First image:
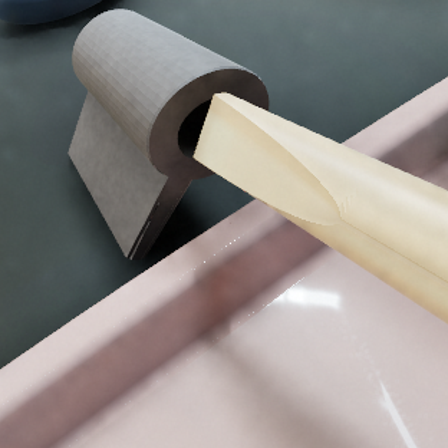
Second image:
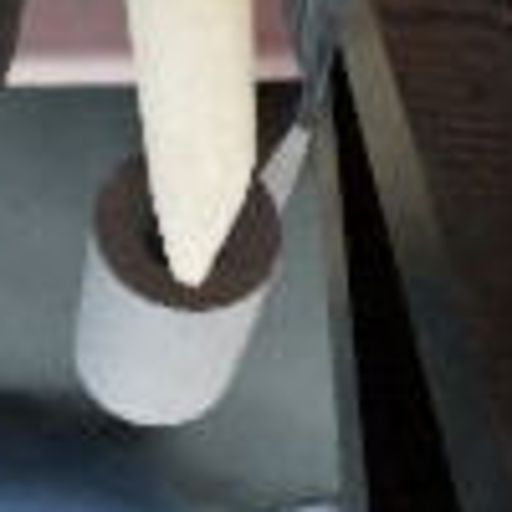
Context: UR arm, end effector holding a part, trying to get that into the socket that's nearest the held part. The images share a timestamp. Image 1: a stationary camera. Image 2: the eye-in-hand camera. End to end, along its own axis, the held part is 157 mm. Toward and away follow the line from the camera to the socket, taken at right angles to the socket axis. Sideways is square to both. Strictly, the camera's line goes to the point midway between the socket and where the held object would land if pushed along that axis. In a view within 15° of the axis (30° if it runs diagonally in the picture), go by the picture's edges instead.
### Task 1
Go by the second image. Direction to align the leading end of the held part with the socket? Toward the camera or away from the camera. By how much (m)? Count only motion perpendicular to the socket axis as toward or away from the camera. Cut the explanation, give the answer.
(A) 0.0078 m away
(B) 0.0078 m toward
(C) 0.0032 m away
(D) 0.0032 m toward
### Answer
C
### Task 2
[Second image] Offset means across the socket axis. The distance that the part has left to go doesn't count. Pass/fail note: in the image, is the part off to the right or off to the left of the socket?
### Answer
Off to the right
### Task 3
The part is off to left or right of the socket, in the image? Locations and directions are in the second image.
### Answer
Right
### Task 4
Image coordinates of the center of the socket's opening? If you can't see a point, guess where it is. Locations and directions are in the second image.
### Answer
(188, 225)
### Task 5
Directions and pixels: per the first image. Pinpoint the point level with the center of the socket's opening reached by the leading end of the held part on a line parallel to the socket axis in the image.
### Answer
(197, 117)
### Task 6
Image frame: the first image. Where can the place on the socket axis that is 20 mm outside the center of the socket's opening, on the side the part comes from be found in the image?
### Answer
(291, 194)
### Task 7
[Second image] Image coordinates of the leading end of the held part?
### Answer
(207, 242)
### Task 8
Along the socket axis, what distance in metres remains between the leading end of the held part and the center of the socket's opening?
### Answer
0.0033 m
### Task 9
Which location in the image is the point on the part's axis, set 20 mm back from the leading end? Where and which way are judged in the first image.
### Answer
(319, 185)
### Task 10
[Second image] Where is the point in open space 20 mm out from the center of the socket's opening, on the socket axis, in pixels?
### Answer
(208, 153)
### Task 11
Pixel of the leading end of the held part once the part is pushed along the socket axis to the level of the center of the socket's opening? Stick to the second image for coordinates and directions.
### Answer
(204, 252)
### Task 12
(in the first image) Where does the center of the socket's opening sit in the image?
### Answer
(209, 128)
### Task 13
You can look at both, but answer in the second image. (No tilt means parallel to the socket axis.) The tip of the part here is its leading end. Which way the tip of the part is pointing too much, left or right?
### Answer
It points too much to the right.
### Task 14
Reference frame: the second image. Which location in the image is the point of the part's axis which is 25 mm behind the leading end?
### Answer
(200, 149)
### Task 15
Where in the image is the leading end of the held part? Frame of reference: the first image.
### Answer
(208, 125)
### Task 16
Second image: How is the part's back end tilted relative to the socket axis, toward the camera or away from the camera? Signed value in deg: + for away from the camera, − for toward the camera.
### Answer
-3
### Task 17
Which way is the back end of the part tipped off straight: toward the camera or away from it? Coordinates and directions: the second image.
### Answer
The back end is tipped toward the camera.
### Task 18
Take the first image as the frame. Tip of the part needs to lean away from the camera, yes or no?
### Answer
Yes
